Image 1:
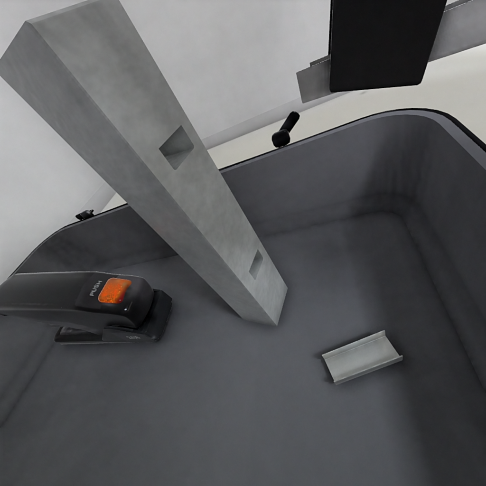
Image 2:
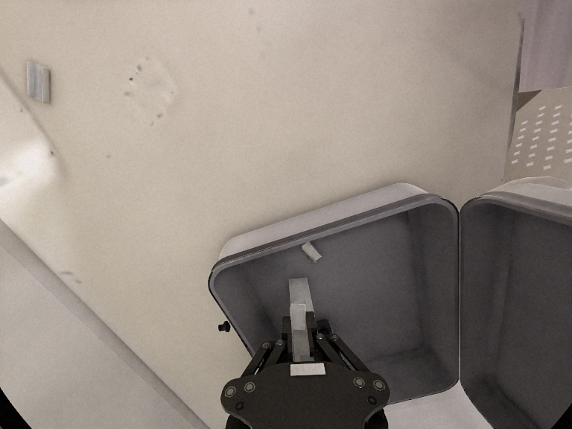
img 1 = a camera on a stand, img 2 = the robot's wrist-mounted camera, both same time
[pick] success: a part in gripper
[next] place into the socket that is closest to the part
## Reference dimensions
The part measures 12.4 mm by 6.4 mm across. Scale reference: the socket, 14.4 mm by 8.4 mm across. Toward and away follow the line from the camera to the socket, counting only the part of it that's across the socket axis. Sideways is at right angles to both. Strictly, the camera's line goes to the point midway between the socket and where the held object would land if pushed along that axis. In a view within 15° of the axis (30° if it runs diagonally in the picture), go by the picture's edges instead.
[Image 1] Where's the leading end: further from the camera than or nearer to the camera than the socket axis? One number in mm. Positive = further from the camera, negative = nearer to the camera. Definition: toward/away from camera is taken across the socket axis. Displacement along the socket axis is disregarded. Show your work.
Image 1: leading end at (306, 82), socket at (178, 147)
Image 2: leading end at (299, 332), socket at (307, 358)
Let g be the gap along the axis, d the offset away from image 1's camera, and s the offset downward in image 1
s ≈ -4.9 mm
In image 1 it looks 34.3 mm out along the axis: 0.72 g + 0.7 d + 0.03 s = 34.3
In image 2 it looks -6.2 mm across the axis (right is positive): -0.97 d + 0.23 s = -6.2
Solving: g = 42.8 mm, d = 5.2 mm
Answer: 5.2

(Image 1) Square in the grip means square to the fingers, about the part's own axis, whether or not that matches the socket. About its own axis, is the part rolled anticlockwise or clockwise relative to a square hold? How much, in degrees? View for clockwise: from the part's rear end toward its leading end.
8° clockwise

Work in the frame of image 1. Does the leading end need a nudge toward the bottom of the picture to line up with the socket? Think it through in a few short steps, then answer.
Leading end at (306, 82), socket at (178, 147)
Gap along the axis ≈ 43.0 mm
Pushed straight in, it lands at (182, 129)
Its miss has a component of 16.4 px toward the top of the picture
Scale that way ≈ 3.32 px/mm
Offset = 16.4 / 3.32 = 4.9 mm
Answer: yes

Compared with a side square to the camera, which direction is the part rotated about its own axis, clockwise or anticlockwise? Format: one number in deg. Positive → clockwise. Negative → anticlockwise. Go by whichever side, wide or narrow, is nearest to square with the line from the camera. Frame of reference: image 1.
-6

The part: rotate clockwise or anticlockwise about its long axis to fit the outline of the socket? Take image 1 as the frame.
anticlockwise

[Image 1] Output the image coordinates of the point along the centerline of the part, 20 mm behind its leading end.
(407, 44)

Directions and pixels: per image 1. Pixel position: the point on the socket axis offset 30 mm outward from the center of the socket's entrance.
(255, 123)

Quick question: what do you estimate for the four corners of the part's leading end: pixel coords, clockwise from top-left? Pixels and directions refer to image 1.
(295, 72), (309, 62), (314, 91), (302, 104)

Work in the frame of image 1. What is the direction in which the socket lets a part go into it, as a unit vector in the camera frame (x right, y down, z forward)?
[-0.84, 0.00, 0.54]

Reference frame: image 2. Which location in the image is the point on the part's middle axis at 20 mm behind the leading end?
(298, 316)

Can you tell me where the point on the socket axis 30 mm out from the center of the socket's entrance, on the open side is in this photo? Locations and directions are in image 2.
(306, 338)

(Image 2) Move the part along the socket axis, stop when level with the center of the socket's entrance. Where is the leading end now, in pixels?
(301, 362)

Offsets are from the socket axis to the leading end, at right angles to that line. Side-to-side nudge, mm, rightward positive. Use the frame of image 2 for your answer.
6.3 mm
